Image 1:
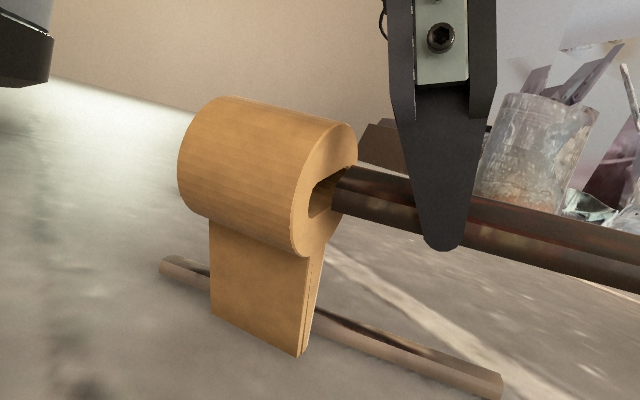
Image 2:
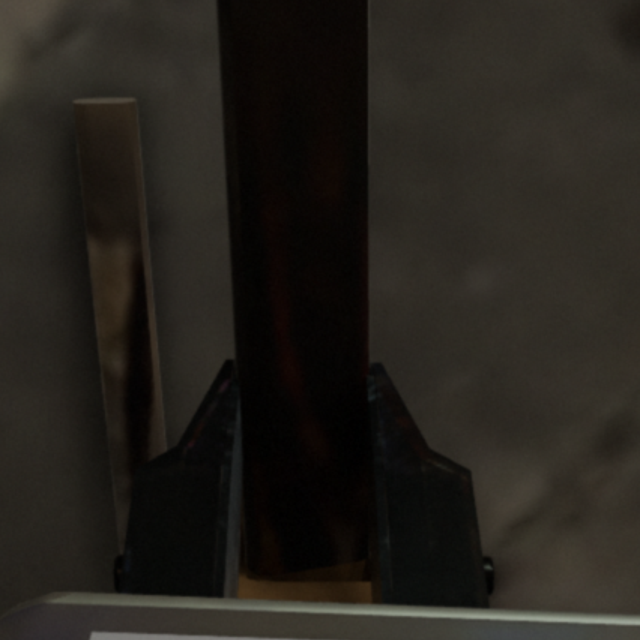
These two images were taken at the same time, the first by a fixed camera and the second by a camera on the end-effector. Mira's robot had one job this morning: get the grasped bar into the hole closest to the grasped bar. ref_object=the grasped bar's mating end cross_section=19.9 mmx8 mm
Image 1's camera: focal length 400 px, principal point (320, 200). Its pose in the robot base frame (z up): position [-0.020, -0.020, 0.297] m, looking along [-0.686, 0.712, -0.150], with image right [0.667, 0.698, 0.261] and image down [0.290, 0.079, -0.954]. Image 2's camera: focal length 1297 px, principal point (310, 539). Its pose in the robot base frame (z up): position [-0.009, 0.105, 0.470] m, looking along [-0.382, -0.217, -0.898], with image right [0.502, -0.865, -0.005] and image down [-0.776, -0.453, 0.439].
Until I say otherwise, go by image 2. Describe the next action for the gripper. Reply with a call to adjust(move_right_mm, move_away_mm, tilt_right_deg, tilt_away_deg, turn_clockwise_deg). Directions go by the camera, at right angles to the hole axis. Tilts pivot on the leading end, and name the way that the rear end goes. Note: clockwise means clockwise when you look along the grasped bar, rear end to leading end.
adjust(1.4, 2.5, 10, 3, 1)

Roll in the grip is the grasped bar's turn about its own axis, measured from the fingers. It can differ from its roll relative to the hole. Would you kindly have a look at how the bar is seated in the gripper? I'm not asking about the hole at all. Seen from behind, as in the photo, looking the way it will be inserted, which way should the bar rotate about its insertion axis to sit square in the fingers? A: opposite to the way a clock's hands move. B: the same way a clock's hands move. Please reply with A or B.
B

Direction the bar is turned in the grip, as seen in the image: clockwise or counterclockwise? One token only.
counterclockwise

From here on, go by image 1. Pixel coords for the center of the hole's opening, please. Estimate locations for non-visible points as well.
(328, 192)

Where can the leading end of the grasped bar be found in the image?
(342, 186)

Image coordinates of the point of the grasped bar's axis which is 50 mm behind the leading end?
(543, 238)

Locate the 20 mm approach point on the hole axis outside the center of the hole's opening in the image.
(400, 215)

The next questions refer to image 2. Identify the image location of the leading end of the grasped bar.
(308, 557)

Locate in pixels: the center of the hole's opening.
(315, 567)

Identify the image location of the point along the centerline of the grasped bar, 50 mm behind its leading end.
(300, 246)

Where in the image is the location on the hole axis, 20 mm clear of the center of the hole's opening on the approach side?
(335, 453)

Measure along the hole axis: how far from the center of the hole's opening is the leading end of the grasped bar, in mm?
3 mm

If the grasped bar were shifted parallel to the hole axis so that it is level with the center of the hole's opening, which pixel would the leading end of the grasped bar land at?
(305, 572)

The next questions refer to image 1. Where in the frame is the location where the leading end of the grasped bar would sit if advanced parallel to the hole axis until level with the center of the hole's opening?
(333, 183)
